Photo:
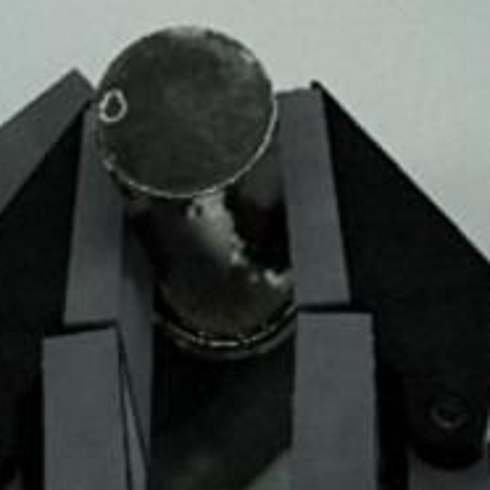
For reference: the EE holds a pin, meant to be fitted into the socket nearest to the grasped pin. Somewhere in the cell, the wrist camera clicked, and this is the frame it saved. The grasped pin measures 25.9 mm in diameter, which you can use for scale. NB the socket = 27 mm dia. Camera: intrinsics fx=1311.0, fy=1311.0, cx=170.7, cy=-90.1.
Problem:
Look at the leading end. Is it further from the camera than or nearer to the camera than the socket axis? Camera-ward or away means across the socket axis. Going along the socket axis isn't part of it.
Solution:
further

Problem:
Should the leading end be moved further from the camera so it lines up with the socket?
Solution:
no

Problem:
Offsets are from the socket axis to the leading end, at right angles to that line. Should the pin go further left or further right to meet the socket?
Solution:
left

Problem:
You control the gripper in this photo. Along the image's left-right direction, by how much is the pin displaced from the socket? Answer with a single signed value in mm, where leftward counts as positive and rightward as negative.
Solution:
-15.5 mm

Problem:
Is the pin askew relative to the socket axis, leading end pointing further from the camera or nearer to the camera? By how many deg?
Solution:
further, 4.1 degrees
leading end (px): [227, 273]
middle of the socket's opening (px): [140, 342]
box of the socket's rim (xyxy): [52, 254, 230, 437]
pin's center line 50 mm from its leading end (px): [195, 156]
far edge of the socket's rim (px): [114, 260]
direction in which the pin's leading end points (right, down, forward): [0.11, 0.51, 0.85]
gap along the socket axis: 5.1 mm
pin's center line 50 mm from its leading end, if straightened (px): [191, 127]
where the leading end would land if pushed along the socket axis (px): [230, 285]
